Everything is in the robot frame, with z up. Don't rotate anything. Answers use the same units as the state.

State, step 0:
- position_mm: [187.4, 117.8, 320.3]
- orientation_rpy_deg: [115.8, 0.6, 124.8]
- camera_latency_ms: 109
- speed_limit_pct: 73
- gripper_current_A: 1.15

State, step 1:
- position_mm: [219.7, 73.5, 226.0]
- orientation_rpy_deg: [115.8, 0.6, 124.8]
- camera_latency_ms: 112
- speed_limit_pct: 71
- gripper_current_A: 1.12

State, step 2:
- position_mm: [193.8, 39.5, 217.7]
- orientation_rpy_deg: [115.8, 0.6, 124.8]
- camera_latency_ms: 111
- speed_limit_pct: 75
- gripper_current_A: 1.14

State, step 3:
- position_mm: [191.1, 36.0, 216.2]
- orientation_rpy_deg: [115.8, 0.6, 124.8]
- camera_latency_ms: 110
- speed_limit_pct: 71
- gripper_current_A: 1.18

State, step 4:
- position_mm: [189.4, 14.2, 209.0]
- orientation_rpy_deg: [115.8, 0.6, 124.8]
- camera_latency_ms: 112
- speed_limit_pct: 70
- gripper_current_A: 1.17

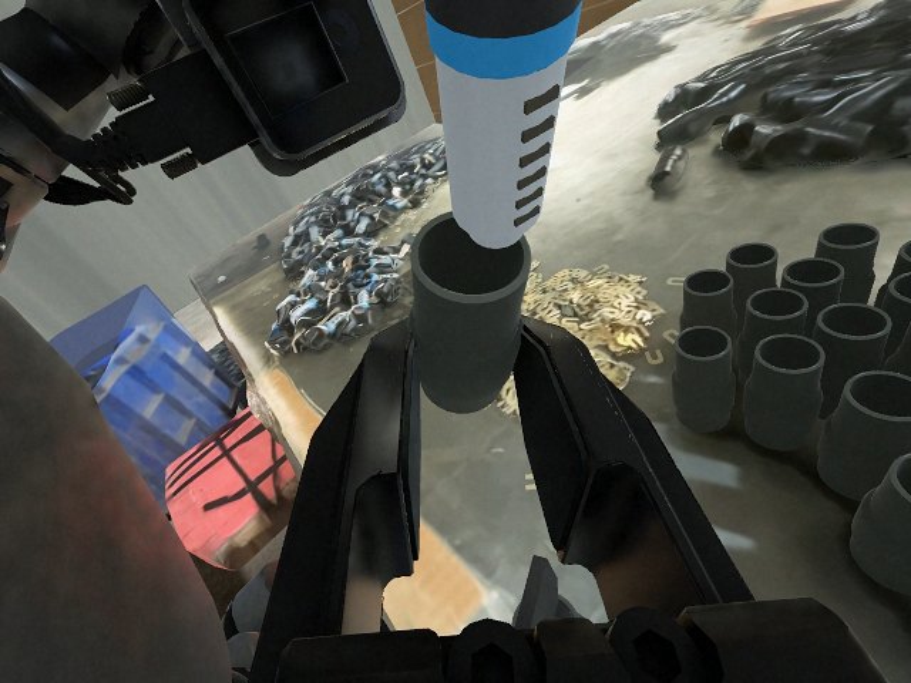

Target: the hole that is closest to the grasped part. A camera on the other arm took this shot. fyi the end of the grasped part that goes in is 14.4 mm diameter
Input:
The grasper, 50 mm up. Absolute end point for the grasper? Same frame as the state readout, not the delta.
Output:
[189.4, 14.2, 259.0]
